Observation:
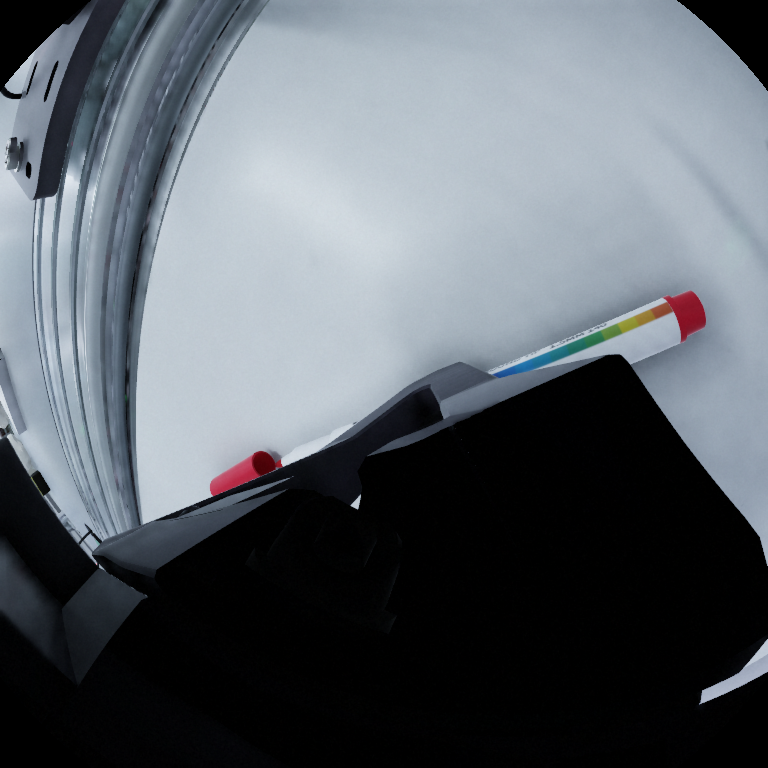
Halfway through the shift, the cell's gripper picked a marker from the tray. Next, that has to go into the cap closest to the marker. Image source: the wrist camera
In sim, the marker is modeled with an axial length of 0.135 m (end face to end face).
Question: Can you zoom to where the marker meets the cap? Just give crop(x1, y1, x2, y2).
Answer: crop(240, 400, 340, 500)
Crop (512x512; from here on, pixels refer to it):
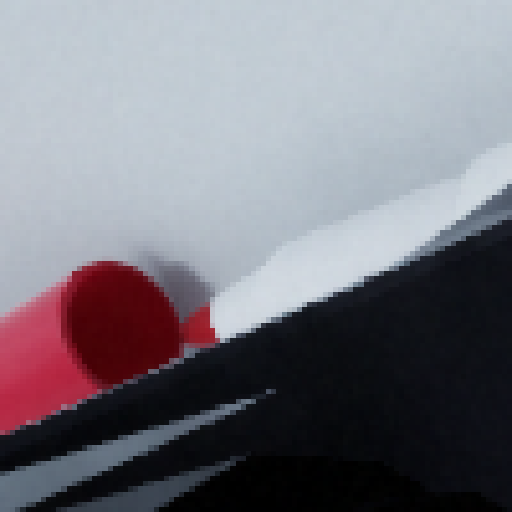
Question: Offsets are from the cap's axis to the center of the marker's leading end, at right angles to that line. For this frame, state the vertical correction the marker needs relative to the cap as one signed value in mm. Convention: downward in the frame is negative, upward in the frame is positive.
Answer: +2.5 mm
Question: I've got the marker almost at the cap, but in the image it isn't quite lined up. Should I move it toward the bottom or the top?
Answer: top
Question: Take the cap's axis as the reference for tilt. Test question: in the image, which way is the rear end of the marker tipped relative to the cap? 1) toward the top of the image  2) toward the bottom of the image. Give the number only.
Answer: 2
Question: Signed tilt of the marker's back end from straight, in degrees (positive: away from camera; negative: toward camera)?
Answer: -3.2°
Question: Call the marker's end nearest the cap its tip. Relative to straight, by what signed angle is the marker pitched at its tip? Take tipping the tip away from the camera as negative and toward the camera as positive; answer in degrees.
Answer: -3.2°
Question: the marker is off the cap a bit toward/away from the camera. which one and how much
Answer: away, 4.0 mm
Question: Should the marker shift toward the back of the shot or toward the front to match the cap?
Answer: Toward the front
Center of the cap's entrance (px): [123, 329]
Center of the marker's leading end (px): [184, 335]
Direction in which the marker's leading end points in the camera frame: [-0.78, 0.34, 0.53]
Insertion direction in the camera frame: [-0.75, 0.46, 0.48]
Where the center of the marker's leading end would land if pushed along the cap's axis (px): [177, 338]
